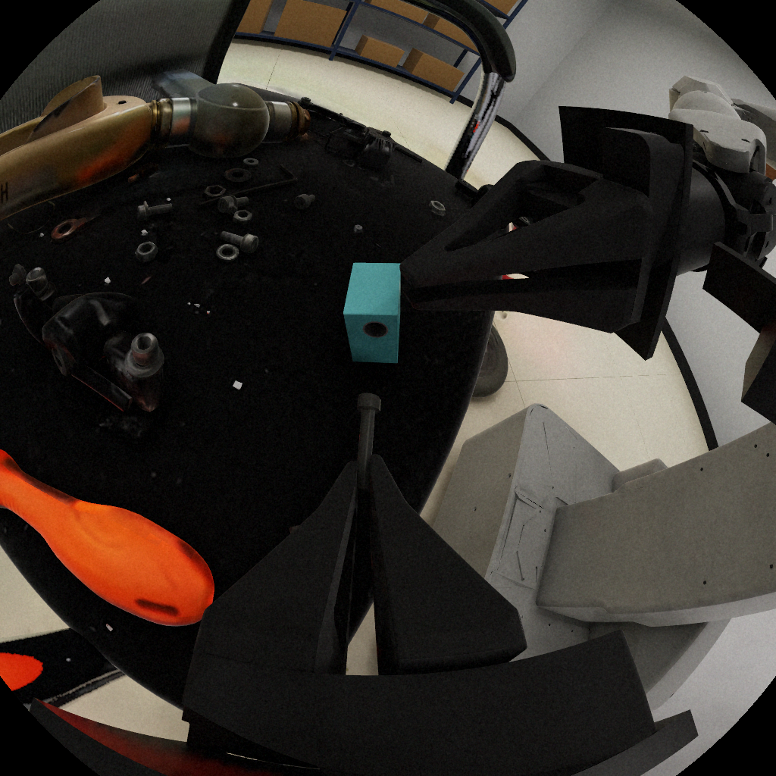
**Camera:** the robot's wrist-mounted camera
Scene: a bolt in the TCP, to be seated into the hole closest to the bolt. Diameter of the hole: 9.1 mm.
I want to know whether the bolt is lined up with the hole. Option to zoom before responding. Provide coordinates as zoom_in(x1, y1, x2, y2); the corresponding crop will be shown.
zoom_in(250, 310, 480, 540)
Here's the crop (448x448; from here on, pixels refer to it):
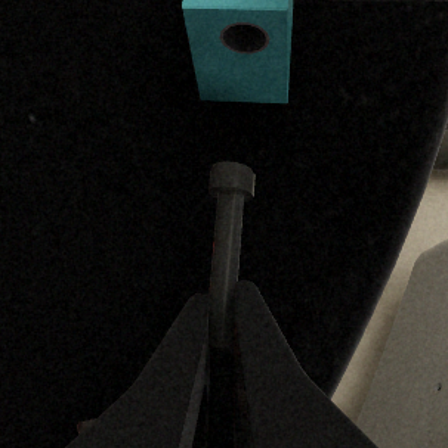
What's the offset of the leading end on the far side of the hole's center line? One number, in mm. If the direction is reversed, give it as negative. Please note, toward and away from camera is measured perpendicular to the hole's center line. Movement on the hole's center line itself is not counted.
0.1
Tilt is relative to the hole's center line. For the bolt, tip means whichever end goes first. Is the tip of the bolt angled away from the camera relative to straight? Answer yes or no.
no
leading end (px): (233, 168)
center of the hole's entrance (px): (244, 38)
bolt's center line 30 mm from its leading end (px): (218, 331)
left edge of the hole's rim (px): (222, 36)
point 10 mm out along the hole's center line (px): (240, 77)
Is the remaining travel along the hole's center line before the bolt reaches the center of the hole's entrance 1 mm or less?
no
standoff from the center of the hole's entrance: 30.4 mm
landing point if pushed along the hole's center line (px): (246, 39)
